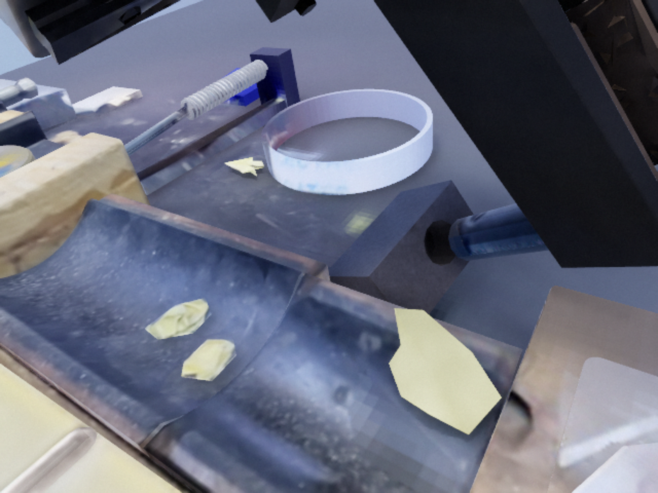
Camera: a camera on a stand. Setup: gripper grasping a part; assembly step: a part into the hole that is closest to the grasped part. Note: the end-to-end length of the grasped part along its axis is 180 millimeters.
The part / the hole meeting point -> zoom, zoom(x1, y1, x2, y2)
zoom(380, 110, 590, 320)
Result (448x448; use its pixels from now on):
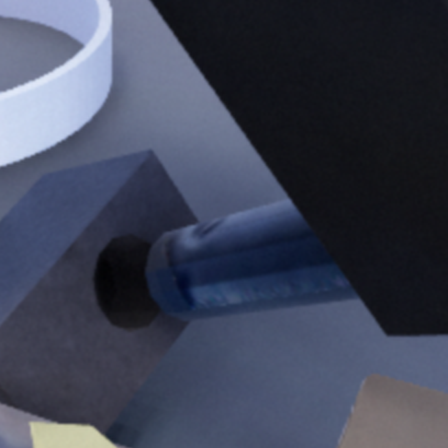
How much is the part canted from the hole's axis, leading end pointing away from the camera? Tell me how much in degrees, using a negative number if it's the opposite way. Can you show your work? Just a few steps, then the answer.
Leading end at x=184, y=274
20 mm back along its center line: x=278, y=255
If it were straight, that would be at x=298, y=265
The difference has a component of 17.4 px closer to the camera
At about 4.95 px/mm, that's 17.4 / 4.95 = 3.5 mm
Its tail end leans asin(3.5 / 20) = 10° that way, so its leading end points farther from the camera
Answer: +10
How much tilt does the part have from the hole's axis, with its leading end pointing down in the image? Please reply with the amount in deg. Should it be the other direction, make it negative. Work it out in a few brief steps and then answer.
Leading end at x=184, y=274
20 mm back along its center line: x=278, y=255
If it were straight, that would be at x=298, y=265
The difference has a component of 10.8 px up in the image
At about 7.48 px/mm, that's 10.8 / 7.48 = 1.4 mm
Its tail end leans asin(1.4 / 20) = 4° that way, so its leading end points down in the image
Answer: +4
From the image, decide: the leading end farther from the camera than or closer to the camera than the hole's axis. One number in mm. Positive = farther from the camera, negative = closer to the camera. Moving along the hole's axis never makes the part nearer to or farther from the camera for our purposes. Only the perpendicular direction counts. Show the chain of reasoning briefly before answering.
Leading end at x=184, y=274, hole at x=130, y=282
Gap along the axis ≈ 4.3 mm
Pushed straight in, it lands at x=163, y=276
Its miss has a component of 33.5 px farther from the camera
Scale that way ≈ 4.77 px/mm
Offset = 33.5 / 4.77 = 7.0 mm
Answer: +7.0
